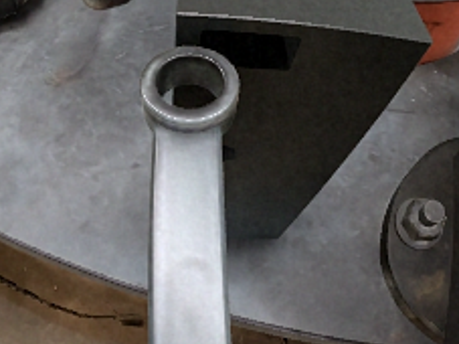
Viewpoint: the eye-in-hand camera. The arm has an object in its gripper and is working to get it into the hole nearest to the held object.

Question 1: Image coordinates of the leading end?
[190, 59]
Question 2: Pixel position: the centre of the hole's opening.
[248, 51]
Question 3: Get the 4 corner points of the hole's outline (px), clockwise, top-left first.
[201, 29], [302, 37], [289, 70], [197, 65]
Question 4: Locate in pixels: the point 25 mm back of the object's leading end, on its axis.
[188, 162]
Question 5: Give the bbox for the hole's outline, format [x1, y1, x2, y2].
[197, 29, 302, 70]
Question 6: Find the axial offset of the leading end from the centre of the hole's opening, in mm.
1 mm
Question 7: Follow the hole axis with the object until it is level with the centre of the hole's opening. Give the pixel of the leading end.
[190, 55]
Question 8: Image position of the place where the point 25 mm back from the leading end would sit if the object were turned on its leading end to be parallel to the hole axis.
[189, 163]
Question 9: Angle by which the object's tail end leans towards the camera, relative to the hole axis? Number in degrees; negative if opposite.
1
